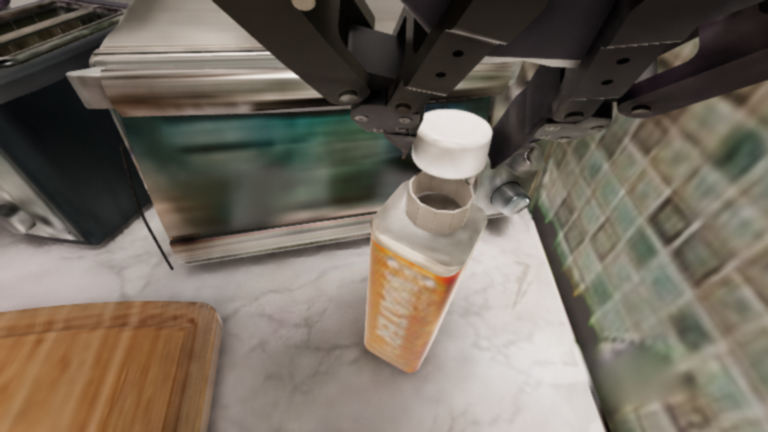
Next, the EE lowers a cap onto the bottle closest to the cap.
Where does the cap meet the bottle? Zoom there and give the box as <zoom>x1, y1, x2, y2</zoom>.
<zoom>340, 110, 480, 250</zoom>
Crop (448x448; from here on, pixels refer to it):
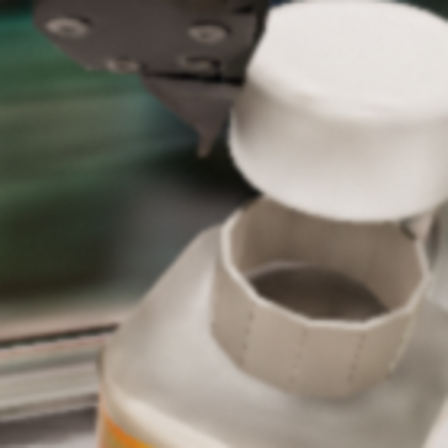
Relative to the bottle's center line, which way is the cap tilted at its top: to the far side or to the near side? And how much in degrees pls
Far side, 2 deg
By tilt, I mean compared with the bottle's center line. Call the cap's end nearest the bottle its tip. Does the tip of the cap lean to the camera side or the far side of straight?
It leans to the camera side, by 2°.
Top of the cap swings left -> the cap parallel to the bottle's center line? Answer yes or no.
No
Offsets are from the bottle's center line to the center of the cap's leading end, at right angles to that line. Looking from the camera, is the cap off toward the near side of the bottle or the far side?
Far side
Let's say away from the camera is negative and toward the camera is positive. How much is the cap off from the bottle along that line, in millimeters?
-17.7 mm
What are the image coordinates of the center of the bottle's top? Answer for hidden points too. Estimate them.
(325, 254)
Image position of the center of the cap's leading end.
(345, 155)
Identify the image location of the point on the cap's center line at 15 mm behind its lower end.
(360, 79)
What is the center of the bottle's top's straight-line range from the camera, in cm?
19.0 cm
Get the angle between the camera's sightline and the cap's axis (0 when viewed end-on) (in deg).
58 deg
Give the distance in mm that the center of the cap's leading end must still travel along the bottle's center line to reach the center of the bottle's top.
8.7 mm
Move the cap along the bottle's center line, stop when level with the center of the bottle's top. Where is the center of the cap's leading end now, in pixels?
(335, 193)
